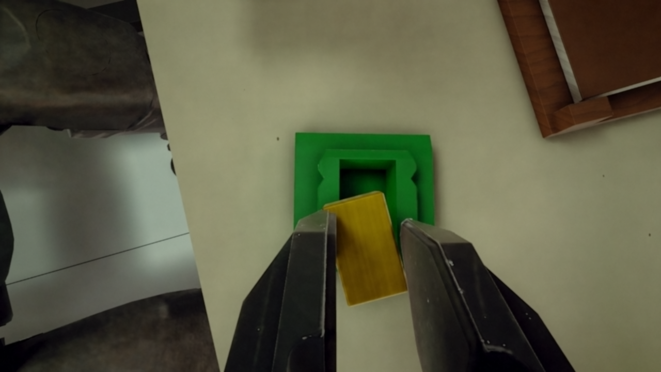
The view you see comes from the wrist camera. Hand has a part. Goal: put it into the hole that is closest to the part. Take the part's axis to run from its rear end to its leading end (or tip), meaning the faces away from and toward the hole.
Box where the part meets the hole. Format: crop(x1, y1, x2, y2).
crop(220, 90, 500, 370)
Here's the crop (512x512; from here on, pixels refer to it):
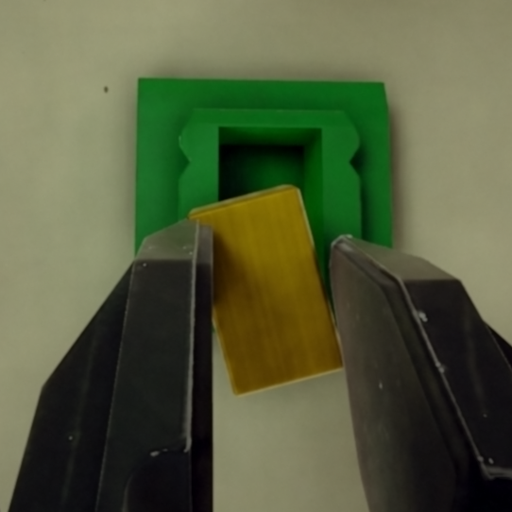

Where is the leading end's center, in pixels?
(259, 278)

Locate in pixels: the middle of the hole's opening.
(270, 209)

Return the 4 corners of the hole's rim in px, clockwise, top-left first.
(217, 125), (322, 127), (325, 294), (217, 294)

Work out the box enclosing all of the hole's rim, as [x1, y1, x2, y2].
[217, 125, 325, 294]

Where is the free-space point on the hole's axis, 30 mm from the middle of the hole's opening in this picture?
(304, 186)

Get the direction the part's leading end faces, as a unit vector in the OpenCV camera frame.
[0.02, 0.01, 1.00]

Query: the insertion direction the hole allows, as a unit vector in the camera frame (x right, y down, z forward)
[-0.05, 0.14, 0.99]

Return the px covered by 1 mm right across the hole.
6.1

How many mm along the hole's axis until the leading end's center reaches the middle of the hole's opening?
Can't tell exactly when looking along the axis: probably 0 to 9 mm. A side view would help.

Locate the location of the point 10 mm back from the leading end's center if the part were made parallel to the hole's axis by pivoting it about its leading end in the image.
(268, 278)

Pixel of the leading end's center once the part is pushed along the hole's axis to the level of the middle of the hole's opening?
(255, 278)

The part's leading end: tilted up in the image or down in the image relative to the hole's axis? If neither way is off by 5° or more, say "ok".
up

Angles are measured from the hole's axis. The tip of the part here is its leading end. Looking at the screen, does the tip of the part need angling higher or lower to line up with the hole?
Lower

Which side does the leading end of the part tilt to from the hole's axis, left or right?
right

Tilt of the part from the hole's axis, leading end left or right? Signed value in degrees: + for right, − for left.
4

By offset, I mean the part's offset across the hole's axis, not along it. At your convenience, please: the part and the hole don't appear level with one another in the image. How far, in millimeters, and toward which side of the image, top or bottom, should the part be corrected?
Toward the top, 11.4 mm

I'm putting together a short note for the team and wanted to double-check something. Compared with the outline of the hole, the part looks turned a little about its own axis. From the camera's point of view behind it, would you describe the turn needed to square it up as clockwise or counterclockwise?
Clockwise

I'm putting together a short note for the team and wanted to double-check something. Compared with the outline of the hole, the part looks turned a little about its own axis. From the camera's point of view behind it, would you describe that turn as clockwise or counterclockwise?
Counterclockwise

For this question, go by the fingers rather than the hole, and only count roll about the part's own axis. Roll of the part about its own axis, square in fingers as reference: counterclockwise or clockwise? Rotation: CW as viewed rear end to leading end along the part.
counterclockwise
